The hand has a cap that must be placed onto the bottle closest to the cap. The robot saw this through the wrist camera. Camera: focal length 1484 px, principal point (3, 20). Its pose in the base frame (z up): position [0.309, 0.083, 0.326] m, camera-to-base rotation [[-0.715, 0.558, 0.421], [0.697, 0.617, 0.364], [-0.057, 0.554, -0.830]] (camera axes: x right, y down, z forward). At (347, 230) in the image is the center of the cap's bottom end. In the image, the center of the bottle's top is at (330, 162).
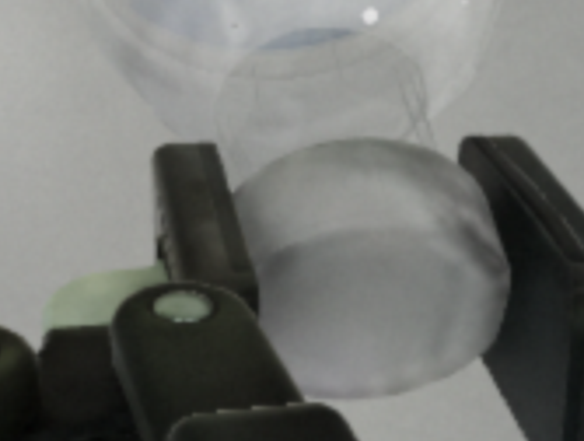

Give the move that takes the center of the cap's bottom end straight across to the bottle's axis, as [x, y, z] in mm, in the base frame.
[-0.7, -1.9, 0.0]
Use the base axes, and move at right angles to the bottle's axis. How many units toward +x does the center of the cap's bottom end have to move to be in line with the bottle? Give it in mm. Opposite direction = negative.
-0.7
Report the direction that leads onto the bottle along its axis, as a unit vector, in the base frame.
[0.00, 0.00, -1.00]
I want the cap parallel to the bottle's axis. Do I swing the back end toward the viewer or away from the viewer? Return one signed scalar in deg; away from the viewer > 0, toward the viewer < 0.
-7
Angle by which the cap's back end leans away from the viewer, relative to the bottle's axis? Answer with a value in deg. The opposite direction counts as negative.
7
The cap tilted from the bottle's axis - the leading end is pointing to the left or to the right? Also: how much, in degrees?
Left, 1°
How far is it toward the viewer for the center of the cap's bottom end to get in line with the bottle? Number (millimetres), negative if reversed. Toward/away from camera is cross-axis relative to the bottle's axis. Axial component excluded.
2.0
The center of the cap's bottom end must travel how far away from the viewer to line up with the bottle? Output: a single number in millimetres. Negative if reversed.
-2.0
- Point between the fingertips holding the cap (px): (333, 217)
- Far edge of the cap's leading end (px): (363, 313)
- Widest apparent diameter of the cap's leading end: 280 px
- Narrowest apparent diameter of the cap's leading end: 180 px
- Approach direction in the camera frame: [0.06, -0.55, 0.83]
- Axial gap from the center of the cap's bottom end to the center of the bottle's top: 9.1 mm
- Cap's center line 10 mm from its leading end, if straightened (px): (360, 295)
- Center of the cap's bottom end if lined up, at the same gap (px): (341, 216)
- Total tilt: 8°
